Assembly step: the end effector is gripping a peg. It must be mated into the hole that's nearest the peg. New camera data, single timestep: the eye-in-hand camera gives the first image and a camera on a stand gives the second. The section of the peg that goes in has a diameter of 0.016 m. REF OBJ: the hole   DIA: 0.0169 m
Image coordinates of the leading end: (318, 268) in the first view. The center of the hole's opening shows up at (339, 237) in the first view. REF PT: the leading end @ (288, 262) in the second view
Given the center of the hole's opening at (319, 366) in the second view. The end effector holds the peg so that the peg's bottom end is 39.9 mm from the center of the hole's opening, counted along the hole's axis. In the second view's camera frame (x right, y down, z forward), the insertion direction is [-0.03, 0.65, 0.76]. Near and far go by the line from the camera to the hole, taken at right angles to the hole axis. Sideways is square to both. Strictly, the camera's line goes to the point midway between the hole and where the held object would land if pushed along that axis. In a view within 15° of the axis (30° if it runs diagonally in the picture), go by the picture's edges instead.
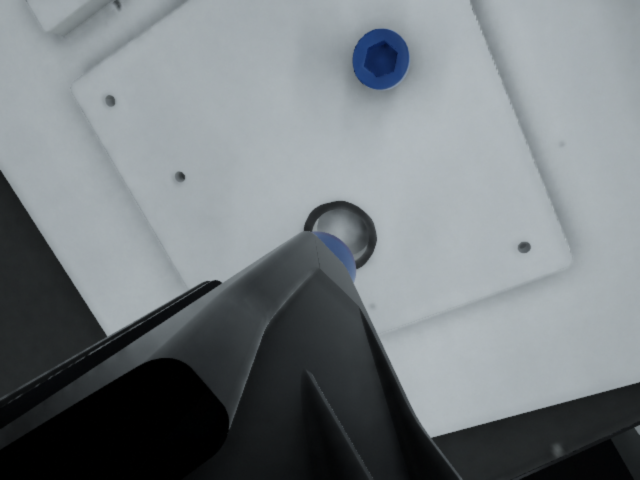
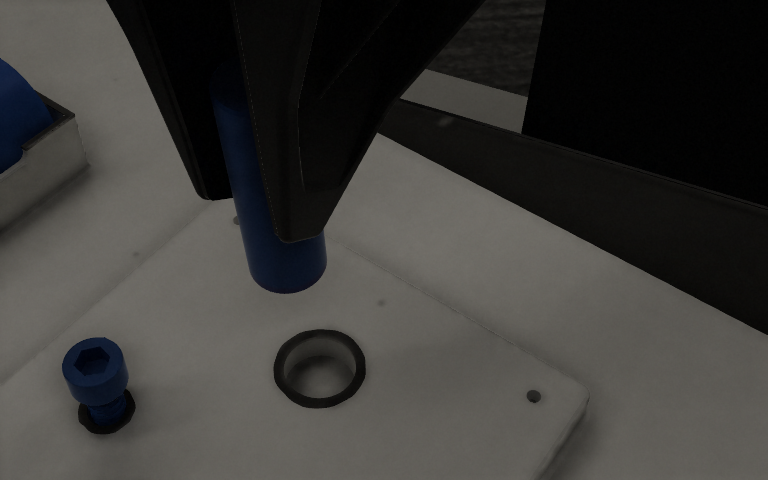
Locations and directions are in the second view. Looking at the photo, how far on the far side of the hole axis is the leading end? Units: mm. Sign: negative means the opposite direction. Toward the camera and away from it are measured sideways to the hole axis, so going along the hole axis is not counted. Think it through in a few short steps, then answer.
The second view: leading end at (288, 262), hole at (319, 366)
The first view: leading end at (318, 268), hole at (339, 237)
Let g be the gap along the axis, d the offset away from the second view's camera, and s the offset to the right in the second view
s ≈ -5.7 mm
In the second view it looks 21.3 mm out along the axis: 0.54 g + 0.84 d + 0.02 s = 21.3
In the first view it looks -0.8 mm across the axis (right is positive): 1.0 d + 0.09 s = -0.8
Solving: g = 40.1 mm, d = -0.3 mm
Final answer: -0.3
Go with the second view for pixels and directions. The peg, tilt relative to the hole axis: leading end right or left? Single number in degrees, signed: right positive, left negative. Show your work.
Leading end at (288, 262)
10 mm back along its center line: (283, 232)
If it were straight, that would be at (285, 230)
The difference has a component of 2.8 px left
At about 5.12 px/mm, that's 2.8 / 5.12 = 0.5 mm
Its back end leans asin(0.5 / 10) = 3° that way, so its leading end points right
Final answer: +3
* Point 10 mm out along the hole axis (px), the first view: (334, 247)
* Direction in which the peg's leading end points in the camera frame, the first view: [0.22, -0.23, 0.95]
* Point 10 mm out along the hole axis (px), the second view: (318, 342)
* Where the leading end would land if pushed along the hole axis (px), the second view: (295, 369)
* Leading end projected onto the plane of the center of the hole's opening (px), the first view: (346, 219)
